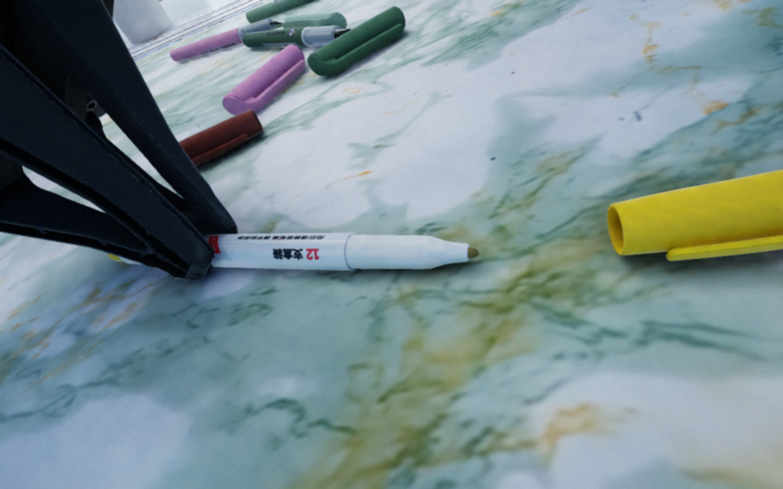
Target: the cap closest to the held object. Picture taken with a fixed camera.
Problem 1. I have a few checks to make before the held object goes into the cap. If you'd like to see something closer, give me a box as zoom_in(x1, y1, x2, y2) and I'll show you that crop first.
zoom_in(350, 10, 700, 360)
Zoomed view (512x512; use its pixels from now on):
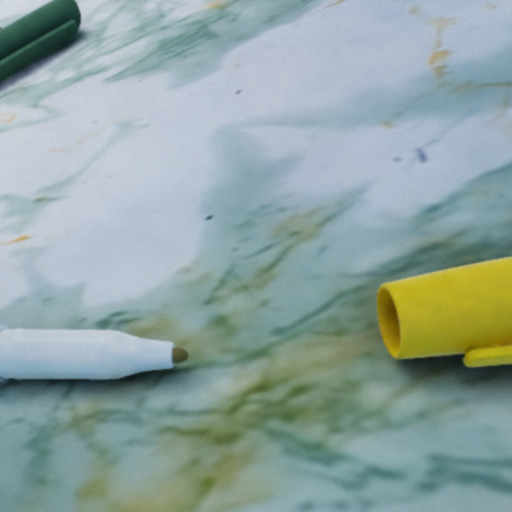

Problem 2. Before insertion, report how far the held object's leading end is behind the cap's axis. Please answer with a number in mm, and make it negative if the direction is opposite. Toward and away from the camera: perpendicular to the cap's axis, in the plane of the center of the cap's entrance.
3

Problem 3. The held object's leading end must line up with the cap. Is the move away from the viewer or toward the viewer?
toward

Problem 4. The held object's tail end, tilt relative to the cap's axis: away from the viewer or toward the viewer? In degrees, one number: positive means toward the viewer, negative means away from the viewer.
-8

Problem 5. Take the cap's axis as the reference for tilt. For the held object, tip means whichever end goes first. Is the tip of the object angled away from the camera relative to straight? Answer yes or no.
no
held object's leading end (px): [188, 355]
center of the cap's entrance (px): [388, 321]
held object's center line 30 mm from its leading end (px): [18, 353]
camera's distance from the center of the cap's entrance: 9.0 cm
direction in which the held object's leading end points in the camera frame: [0.91, 0.00, -0.41]
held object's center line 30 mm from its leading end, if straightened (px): [10, 383]
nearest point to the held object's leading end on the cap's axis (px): [187, 353]
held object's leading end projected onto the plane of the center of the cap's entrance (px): [382, 324]
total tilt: 13°
